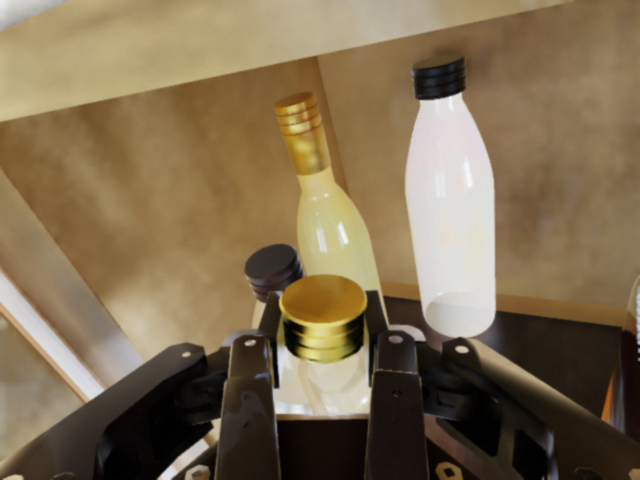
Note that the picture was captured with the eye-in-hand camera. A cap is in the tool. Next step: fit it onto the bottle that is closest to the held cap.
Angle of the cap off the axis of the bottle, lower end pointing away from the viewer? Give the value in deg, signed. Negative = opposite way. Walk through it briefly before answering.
Lower end at (324, 333)
10 mm back along its center line: (323, 313)
If it were straight, that would be at (318, 316)
The difference has a component of 0.7 px away from the viewer
At about 1.7 px/mm, that's 0.7 / 1.7 = 0.4 mm
Its upper end leans asin(0.4 / 10) = 2° that way, so its lower end points toward the viewer
Final answer: -2

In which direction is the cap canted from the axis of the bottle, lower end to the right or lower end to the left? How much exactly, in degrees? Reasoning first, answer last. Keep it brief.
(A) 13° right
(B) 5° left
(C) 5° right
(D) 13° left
Lower end at (324, 333)
10 mm back along its center line: (323, 313)
If it were straight, that would be at (318, 316)
The difference has a component of 5.6 px to the right
At about 2.51 px/mm, that's 5.6 / 2.51 = 2.2 mm
Its upper end leans asin(2.2 / 10) = 13° that way, so its lower end points to the left
Final answer: D

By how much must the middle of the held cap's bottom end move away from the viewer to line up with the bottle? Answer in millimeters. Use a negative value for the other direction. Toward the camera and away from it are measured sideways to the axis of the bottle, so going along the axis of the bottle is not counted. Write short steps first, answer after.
Lower end at (324, 333), bottle at (336, 361)
Gap along the axis ≈ 7.1 mm
Pushed straight on, it lands at (328, 344)
Its miss has a component of 18.7 px away from the viewer
Scale that way ≈ 1.87 px/mm
Offset = 18.7 / 1.87 = 10.0 mm
Final answer: -10.0

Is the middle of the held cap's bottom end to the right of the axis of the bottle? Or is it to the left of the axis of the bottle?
Left
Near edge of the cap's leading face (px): (335, 363)
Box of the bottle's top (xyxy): [297, 331, 376, 398]
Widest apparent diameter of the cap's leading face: 84 px
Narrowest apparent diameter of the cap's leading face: 56 px
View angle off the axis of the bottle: 41°
